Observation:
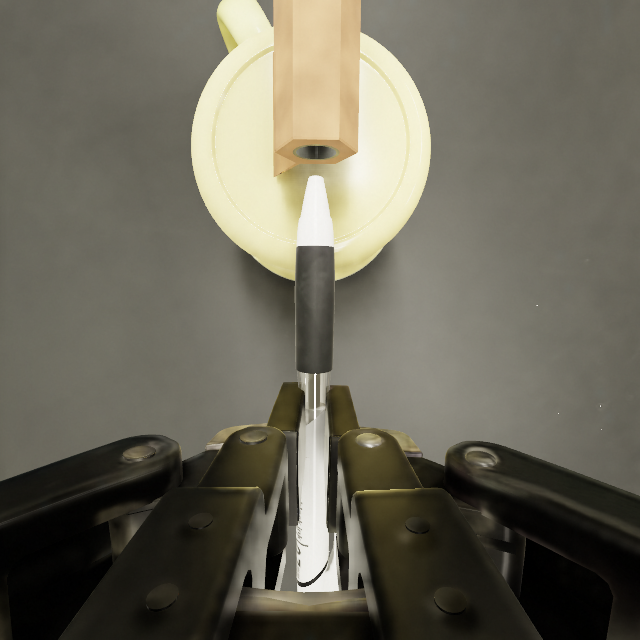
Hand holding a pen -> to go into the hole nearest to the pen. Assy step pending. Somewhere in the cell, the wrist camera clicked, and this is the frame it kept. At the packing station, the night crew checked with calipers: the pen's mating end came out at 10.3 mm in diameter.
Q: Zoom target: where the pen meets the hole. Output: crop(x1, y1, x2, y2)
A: crop(160, 90, 420, 350)
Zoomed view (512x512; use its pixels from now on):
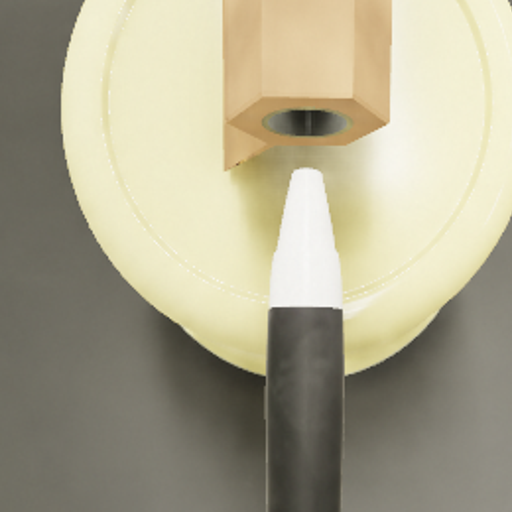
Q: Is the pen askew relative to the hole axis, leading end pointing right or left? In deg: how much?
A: 0°
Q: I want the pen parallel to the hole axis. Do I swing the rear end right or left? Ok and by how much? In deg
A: 0°
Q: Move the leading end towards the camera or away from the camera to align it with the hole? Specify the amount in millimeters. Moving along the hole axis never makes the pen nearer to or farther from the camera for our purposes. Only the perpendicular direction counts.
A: away, 2.8 mm
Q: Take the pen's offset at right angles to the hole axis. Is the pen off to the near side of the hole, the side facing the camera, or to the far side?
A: near
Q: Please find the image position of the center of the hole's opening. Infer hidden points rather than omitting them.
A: x=307, y=123
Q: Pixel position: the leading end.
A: x=306, y=171
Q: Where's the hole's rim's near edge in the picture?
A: x=307, y=109
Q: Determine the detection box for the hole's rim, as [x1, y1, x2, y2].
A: [268, 109, 347, 136]
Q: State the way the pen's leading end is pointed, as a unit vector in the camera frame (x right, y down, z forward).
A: [0.01, -0.99, -0.12]
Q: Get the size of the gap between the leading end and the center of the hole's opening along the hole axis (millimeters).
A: 7.3 mm
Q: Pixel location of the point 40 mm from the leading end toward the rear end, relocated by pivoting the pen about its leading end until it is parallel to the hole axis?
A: x=304, y=460
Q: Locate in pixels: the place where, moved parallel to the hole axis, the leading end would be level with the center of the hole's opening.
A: x=307, y=116
